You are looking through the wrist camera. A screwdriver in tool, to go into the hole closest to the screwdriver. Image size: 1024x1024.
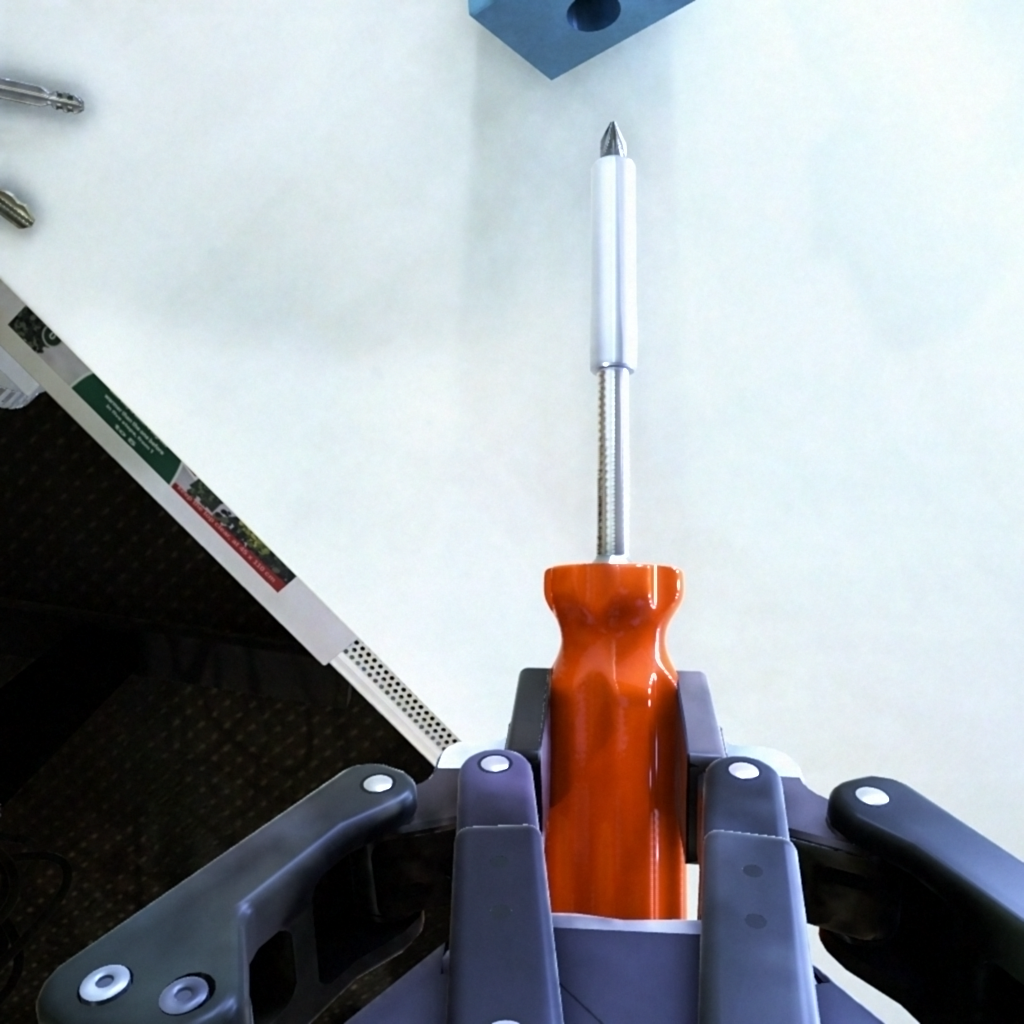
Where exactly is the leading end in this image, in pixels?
[613, 122]
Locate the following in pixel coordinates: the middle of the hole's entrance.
[593, 12]
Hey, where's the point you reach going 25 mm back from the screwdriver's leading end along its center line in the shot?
[613, 223]
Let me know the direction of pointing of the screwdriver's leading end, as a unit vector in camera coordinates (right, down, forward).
[0.02, -0.99, 0.15]
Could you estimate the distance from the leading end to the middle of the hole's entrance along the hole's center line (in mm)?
23.6
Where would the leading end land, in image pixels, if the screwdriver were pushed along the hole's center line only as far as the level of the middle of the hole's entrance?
[604, 29]
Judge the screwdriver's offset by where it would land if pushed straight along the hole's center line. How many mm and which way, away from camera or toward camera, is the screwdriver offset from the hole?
6.3 mm away from the camera.
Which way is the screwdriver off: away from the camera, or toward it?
away
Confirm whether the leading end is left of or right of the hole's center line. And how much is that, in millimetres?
2.1 mm right
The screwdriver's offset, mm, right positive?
2.1 mm
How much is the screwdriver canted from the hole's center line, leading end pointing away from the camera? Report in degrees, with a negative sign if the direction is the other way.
0.9
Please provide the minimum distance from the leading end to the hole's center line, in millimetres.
6.7
